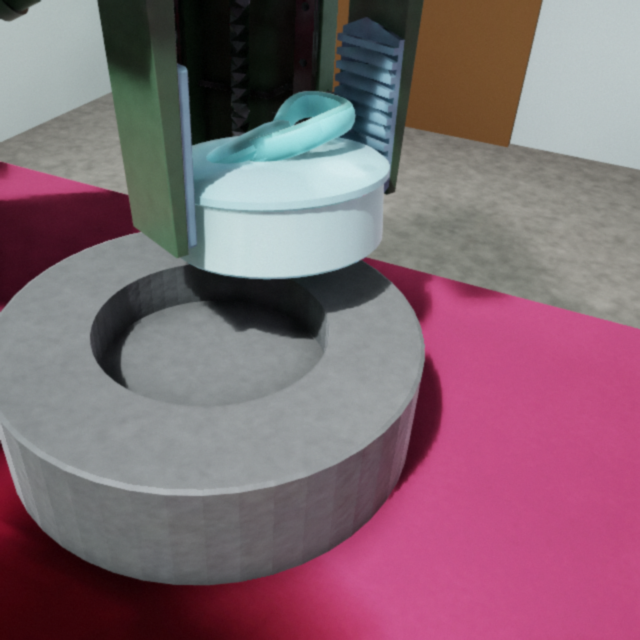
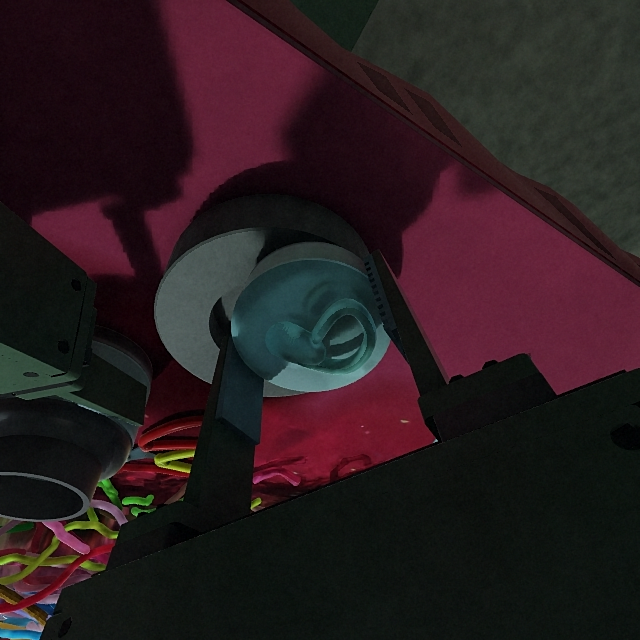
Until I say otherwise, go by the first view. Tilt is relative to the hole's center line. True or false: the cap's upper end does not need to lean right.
false
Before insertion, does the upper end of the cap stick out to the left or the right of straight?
left
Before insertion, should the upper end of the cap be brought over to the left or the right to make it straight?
right
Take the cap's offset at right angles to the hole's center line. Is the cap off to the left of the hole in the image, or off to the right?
It's off to the right.
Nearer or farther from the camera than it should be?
farther
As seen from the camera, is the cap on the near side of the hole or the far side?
far
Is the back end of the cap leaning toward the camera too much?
No
